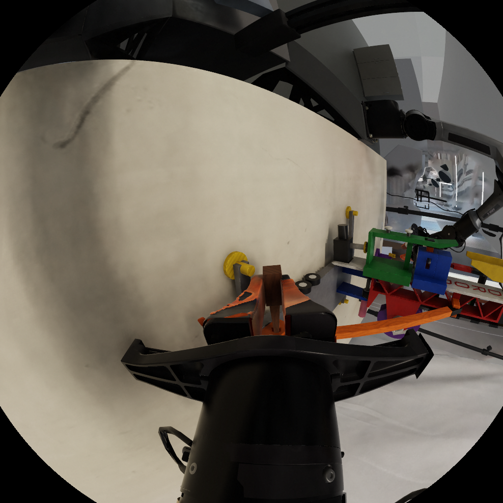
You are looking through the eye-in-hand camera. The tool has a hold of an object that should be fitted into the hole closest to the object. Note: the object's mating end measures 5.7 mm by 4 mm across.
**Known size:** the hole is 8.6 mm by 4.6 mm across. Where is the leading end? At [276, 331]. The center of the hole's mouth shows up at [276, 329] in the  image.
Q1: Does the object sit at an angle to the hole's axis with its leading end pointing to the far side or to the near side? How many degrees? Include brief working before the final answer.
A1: If it were straight, the object would be seen about 47° from end-on
It's seen about 40° from end-on
Its tail end leans 47 - 40 = 7° to the near side, so its leading end points to the far side
=> Far side, 7°
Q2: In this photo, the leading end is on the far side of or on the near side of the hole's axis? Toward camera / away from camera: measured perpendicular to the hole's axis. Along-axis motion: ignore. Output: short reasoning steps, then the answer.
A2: Leading end at [276, 331], hole at [276, 329]
Gap along the axis ≈ 1.2 mm
Pushed straight in, it lands at [276, 332]
Its miss has a component of 2.8 px to the near side
Scale that way ≈ 0.68 px/mm
Offset = 2.8 / 0.68 = 4.1 mm
=> Near side
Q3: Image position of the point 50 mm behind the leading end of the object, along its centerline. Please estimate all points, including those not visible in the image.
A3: [273, 292]
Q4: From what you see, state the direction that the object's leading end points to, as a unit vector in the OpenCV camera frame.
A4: [0.12, 0.88, 0.45]
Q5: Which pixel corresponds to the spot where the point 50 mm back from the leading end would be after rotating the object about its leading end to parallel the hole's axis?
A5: [273, 287]
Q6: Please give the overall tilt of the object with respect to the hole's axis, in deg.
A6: 7°
